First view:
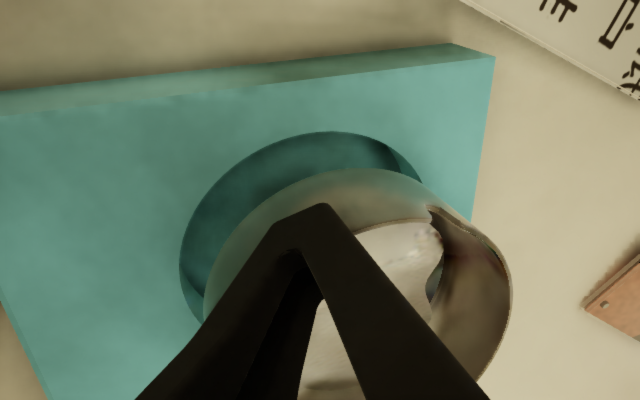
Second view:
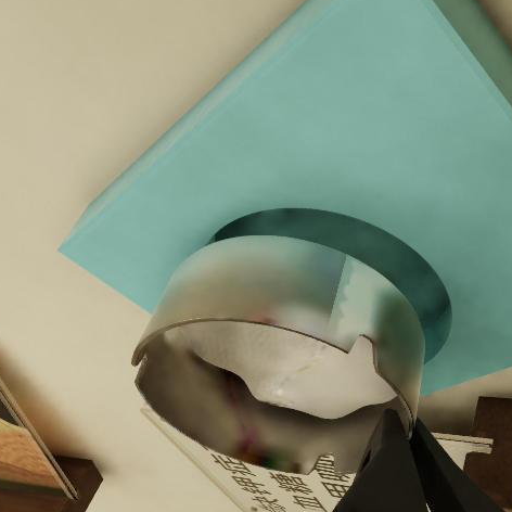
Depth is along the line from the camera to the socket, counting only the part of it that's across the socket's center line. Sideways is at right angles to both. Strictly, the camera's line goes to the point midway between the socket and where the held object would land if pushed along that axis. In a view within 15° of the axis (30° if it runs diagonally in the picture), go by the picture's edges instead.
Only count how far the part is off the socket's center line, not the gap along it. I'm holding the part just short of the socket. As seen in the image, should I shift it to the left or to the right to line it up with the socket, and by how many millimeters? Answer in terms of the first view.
To the left, 1.3 mm

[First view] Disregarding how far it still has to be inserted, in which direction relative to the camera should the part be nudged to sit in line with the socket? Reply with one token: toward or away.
toward

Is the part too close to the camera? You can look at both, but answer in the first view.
No.
